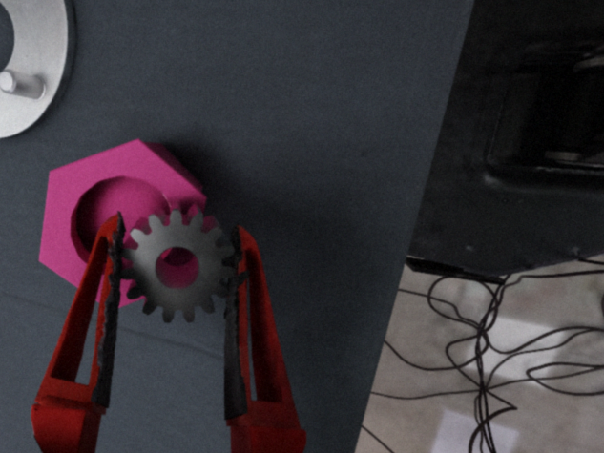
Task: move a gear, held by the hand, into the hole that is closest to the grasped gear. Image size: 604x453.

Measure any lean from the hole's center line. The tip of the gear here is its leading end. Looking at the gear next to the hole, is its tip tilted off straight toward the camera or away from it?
Its tip is tilted off away from the camera.
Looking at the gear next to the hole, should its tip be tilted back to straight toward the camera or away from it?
Its tip should be tilted back toward the camera.
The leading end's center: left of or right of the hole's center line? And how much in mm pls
20 mm right
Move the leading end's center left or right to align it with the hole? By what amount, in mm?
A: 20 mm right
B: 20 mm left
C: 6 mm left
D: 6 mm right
B
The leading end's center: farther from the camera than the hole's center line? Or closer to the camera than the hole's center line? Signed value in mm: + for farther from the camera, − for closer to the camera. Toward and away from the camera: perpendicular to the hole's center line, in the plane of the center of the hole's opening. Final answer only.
13
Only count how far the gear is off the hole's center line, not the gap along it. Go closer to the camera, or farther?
Closer.
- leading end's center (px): (177, 249)
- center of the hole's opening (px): (124, 228)
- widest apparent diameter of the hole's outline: 106 px
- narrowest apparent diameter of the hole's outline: 102 px
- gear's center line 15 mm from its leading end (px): (177, 259)
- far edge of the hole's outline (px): (138, 276)
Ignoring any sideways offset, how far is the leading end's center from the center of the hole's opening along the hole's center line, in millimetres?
Hard to tell when looking along the axis: probably 2 to 18 mm. A side view would settle it.
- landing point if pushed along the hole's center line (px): (174, 244)
